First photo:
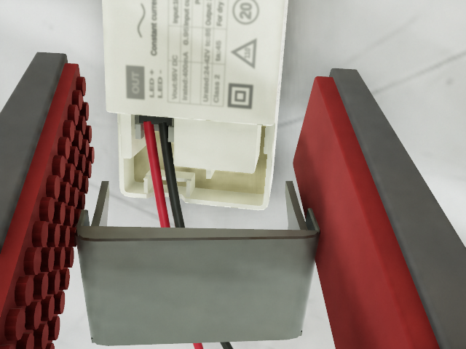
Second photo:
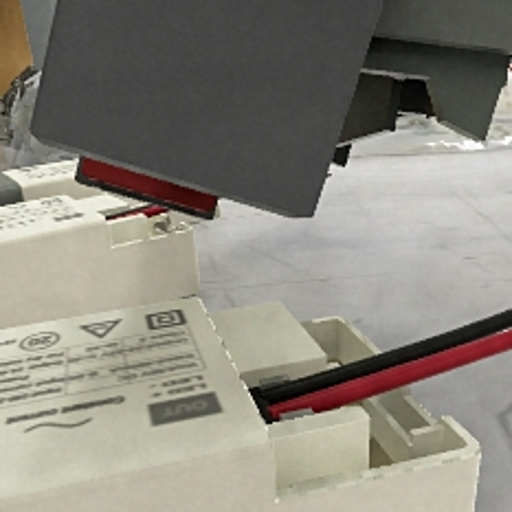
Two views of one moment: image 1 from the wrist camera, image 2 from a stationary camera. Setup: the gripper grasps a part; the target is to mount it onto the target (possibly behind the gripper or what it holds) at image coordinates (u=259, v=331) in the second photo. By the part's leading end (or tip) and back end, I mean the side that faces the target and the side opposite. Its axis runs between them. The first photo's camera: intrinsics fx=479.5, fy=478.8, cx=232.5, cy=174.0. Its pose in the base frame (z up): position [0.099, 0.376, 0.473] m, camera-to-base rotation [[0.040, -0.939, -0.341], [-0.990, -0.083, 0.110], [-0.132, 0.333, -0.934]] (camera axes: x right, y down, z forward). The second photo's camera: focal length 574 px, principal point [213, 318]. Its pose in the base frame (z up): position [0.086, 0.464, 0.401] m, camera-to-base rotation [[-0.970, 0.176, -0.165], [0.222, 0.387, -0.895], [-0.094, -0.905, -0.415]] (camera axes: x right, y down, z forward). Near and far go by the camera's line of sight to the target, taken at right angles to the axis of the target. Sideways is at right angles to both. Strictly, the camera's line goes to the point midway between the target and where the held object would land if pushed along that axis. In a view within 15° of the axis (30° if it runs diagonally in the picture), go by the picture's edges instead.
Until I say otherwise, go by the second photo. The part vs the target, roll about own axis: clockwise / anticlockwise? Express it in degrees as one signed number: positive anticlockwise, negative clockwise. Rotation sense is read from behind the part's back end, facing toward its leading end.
-1
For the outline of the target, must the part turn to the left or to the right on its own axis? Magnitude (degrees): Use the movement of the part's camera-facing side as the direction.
1° right
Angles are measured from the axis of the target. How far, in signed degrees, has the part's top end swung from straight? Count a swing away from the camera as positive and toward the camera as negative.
+16°
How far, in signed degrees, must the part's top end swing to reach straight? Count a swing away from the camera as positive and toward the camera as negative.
-16°
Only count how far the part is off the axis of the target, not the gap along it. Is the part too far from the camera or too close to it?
Too far from the camera, by 4.1 mm.
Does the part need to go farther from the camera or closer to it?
Closer to the camera, by 4.1 mm.
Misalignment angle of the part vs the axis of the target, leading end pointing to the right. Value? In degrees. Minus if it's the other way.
-7
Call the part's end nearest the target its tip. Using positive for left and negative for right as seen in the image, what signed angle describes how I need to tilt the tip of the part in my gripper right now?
-7°
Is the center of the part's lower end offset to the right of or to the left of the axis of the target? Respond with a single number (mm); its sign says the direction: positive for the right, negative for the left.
9.4
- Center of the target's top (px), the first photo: [214, 145]
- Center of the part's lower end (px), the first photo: [198, 227]
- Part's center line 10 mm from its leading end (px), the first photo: [199, 261]
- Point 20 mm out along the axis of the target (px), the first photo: [198, 173]
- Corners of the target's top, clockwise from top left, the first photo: [173, 115], [258, 121], [255, 174], [173, 167]
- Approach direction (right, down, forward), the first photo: [0.13, -0.33, 0.93]
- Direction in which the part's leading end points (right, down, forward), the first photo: [-0.08, -0.53, 0.85]
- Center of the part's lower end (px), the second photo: [322, 155]
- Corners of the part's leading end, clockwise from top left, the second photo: [212, 161], [286, 128], [485, 147], [342, 172]
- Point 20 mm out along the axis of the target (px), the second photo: [249, 191]
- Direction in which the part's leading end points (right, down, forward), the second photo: [-0.06, 0.98, 0.17]
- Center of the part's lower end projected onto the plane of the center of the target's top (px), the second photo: [324, 316]
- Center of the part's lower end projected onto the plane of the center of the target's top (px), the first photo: [217, 185]
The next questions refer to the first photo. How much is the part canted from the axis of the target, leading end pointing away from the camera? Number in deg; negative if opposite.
-6
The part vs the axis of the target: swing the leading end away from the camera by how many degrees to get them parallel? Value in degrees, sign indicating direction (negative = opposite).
6
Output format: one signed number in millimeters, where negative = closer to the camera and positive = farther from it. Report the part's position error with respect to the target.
9.0
